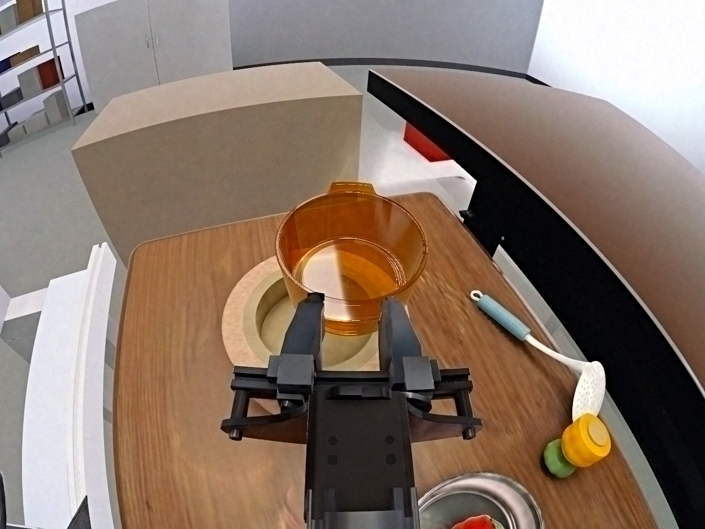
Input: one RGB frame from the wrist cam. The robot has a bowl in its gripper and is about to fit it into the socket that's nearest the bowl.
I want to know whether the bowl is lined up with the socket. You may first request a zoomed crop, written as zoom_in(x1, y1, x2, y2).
zoom_in(190, 100, 510, 420)
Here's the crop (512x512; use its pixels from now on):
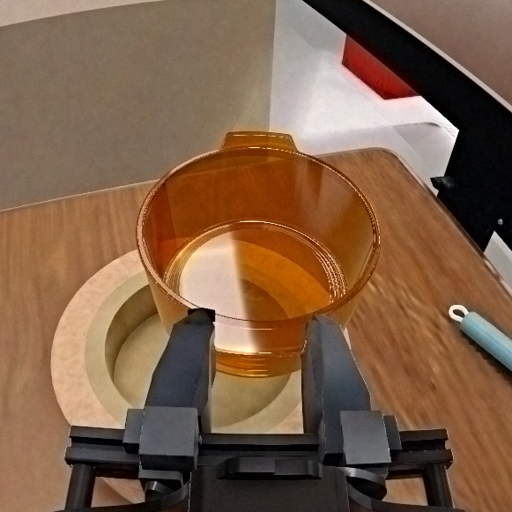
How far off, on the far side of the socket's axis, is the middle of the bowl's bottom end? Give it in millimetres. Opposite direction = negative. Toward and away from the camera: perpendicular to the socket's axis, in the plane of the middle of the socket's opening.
+6
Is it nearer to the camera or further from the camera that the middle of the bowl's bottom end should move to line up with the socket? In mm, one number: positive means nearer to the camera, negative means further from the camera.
+6
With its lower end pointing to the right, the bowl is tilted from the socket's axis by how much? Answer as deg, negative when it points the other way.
+1
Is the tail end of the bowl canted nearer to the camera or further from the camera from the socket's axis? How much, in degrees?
Nearer, 5°
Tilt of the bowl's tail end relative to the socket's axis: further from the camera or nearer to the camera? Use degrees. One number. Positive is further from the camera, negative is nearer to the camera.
-5
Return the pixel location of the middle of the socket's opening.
(200, 342)
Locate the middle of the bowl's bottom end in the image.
(254, 291)
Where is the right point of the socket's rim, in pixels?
(296, 343)
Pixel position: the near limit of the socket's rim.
(196, 429)
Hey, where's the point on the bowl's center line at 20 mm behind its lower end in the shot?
(256, 259)
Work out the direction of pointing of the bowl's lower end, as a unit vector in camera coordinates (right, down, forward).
[-0.05, 0.62, 0.78]
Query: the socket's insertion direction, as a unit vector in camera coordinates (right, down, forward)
[-0.06, 0.69, 0.73]
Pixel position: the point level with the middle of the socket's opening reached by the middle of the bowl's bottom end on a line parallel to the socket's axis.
(251, 331)
